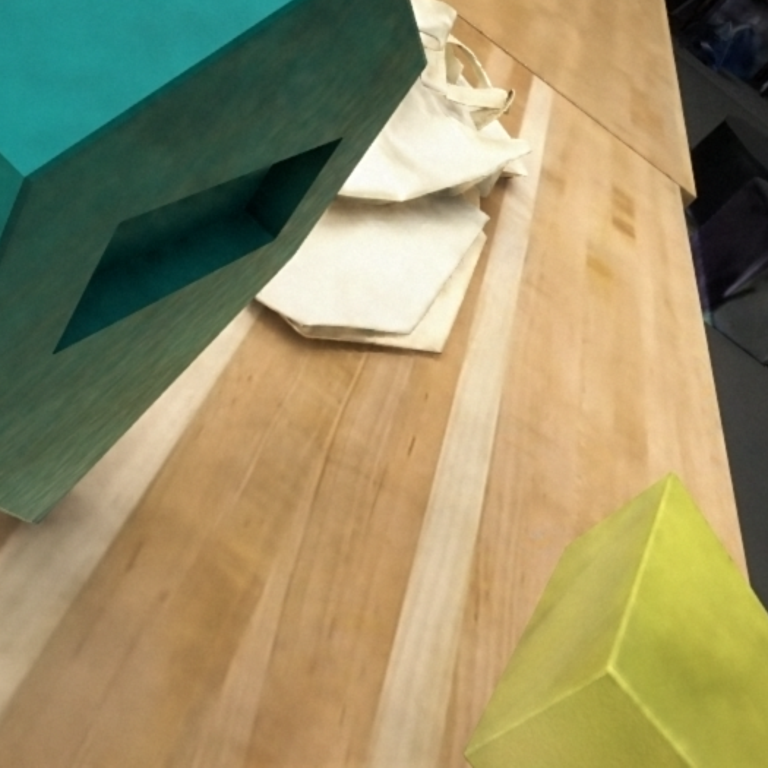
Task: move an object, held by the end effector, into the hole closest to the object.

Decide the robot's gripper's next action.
Tilt the object's rear end 4 deg toward the top of the picture, pivoting on its leading end. Roll it 6 deg anticlockwise, as seen from its rear end. Then slide it straight in.

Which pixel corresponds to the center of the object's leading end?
(581, 592)

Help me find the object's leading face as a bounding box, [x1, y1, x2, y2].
[460, 468, 673, 755]

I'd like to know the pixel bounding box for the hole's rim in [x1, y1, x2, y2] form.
[51, 136, 344, 355]

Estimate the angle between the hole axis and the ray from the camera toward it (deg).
73

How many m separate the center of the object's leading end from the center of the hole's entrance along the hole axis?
0.1093 m

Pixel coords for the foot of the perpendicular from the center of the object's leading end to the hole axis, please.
(582, 591)

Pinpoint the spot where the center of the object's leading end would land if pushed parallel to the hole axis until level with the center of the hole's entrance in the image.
(214, 234)

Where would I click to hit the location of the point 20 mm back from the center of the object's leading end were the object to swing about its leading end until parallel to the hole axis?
(654, 662)
